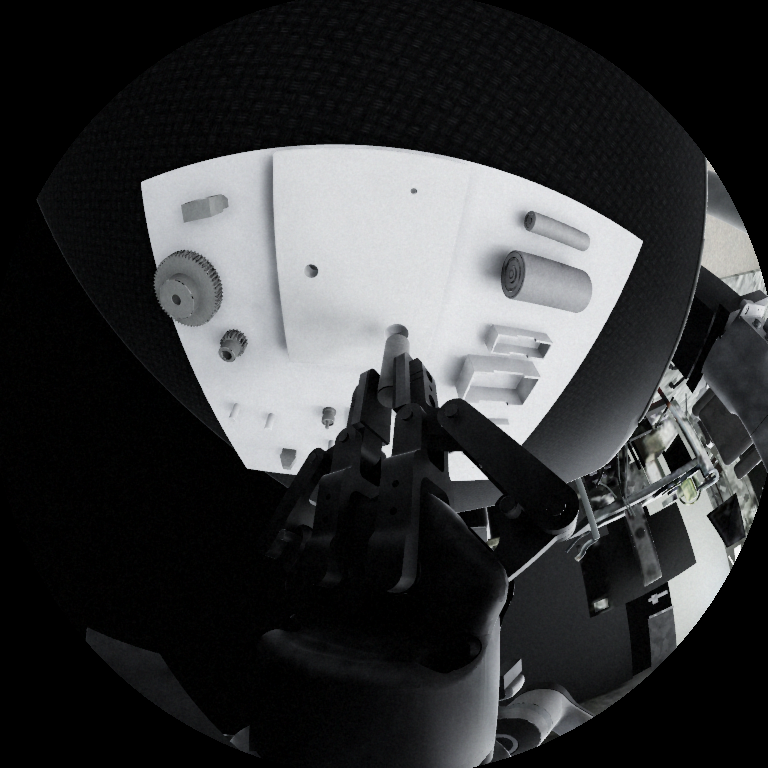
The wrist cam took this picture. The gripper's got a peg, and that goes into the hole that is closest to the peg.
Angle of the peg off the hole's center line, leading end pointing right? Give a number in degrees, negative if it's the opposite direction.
5.8

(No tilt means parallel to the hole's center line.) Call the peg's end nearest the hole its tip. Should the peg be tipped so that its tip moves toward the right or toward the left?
Its tip should move toward the left.

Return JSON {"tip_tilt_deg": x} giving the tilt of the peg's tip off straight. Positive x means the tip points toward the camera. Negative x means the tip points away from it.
{"tip_tilt_deg": -4.2}

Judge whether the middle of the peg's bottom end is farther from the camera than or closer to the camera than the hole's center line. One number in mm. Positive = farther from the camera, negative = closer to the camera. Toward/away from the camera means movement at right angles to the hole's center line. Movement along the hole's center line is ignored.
-4

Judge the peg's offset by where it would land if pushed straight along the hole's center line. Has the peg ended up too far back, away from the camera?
No

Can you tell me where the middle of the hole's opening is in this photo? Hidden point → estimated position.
[396, 334]

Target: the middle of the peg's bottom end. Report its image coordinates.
[397, 344]

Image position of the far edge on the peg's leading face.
[398, 354]

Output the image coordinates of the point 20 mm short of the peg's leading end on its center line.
[395, 363]

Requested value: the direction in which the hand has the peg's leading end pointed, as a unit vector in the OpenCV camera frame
[0.10, -0.66, 0.75]

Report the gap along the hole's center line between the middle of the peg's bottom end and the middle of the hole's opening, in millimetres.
17

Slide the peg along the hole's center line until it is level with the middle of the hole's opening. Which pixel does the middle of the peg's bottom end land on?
[396, 329]
